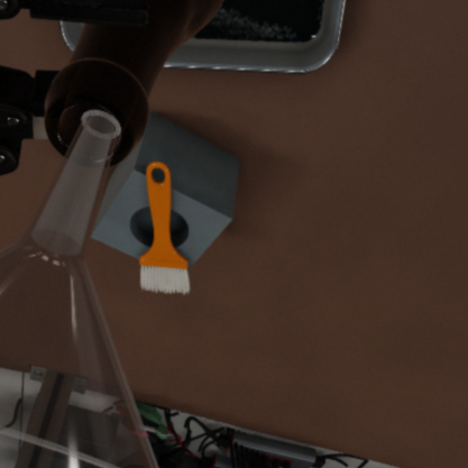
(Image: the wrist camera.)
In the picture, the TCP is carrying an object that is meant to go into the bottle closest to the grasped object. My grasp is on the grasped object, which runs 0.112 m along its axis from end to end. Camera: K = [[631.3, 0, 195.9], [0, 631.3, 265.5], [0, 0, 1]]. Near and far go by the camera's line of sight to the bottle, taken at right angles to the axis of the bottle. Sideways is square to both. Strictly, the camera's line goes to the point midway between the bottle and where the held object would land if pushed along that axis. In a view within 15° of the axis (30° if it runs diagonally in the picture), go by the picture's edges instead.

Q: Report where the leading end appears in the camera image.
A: [101, 122]
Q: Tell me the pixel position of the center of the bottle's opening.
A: [88, 133]
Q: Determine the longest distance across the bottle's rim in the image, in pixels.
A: 66 px
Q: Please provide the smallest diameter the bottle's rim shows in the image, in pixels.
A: 50 px
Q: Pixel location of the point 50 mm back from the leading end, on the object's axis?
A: [46, 265]
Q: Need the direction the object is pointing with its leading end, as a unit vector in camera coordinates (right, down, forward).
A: [0.23, -0.87, 0.44]
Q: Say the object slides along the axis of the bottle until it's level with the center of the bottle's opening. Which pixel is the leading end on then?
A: [103, 118]
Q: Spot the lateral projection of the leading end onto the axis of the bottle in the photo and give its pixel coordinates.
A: [87, 137]
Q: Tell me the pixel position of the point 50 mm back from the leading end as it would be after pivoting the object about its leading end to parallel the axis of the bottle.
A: [58, 237]
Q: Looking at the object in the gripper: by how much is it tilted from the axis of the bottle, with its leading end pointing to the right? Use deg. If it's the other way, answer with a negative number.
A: 0.1
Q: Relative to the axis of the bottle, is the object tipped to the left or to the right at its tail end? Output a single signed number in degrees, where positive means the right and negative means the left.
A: -0.1
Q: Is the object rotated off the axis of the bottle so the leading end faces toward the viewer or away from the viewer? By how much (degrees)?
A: Toward, 17.0°
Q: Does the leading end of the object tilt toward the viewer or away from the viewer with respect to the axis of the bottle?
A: Toward
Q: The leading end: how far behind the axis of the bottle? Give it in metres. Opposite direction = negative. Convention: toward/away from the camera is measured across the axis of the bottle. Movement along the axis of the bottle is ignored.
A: -0.0077
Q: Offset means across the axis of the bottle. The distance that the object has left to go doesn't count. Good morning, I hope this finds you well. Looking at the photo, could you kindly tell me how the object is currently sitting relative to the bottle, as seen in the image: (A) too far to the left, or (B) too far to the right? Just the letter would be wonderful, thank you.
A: B
